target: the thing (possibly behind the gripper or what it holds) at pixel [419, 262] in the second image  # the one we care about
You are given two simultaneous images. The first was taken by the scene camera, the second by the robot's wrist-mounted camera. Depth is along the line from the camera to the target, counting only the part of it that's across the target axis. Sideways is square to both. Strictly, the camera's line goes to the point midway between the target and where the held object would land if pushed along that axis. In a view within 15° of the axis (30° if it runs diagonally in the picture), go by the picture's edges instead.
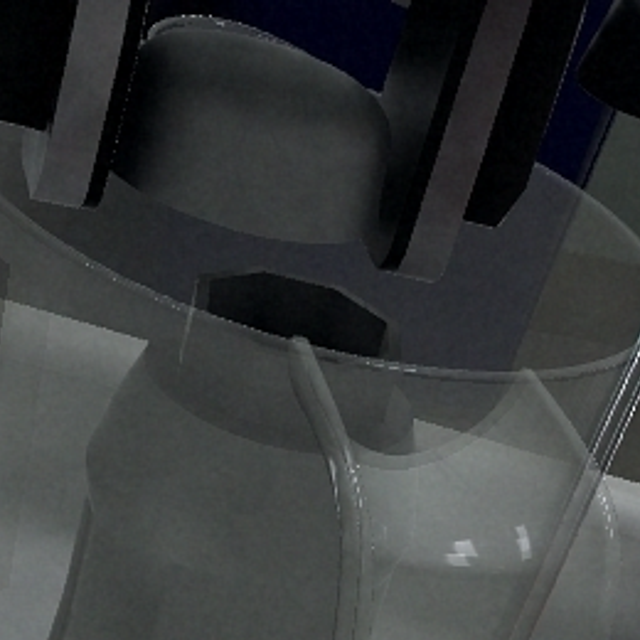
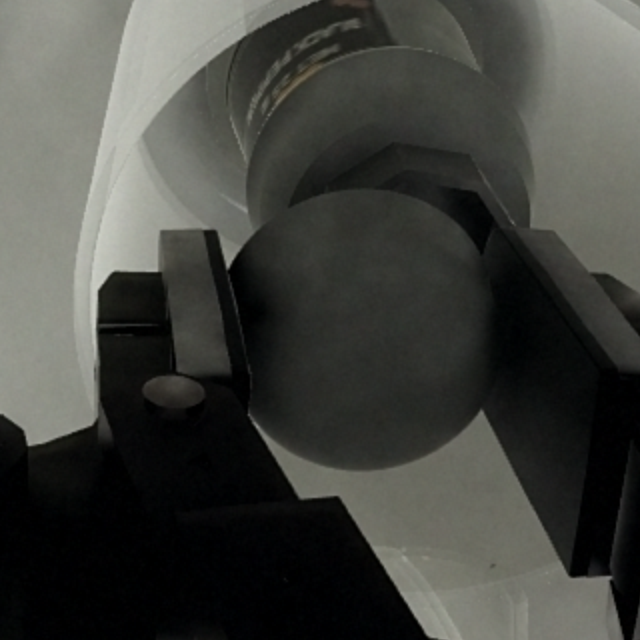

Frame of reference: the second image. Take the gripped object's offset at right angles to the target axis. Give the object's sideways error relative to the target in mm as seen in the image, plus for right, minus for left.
-9 mm

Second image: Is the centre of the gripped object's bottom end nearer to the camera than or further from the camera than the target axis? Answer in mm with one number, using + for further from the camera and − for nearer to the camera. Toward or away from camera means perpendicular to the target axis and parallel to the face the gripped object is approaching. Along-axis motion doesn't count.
-4

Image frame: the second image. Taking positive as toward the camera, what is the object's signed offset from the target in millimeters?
+4 mm

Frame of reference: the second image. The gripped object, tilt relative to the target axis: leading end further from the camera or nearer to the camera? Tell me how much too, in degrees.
Further, 1 degree

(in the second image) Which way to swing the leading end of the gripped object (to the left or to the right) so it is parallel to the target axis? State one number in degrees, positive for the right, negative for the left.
2

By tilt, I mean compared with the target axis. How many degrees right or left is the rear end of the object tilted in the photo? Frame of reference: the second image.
2° right.
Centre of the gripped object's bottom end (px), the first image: (239, 180)
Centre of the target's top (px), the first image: (299, 317)
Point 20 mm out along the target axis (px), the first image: (344, 152)
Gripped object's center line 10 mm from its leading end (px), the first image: (263, 93)
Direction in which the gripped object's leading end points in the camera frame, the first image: [-0.32, 0.85, 0.43]
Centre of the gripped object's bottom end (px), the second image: (353, 316)
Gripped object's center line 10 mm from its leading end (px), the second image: (369, 360)
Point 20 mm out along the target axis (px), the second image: (453, 346)
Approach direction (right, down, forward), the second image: [0.00, -0.42, 0.91]
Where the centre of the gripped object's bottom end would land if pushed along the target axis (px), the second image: (336, 257)
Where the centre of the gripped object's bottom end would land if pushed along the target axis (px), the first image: (209, 299)

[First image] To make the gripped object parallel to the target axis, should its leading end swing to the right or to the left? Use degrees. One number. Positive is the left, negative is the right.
-1
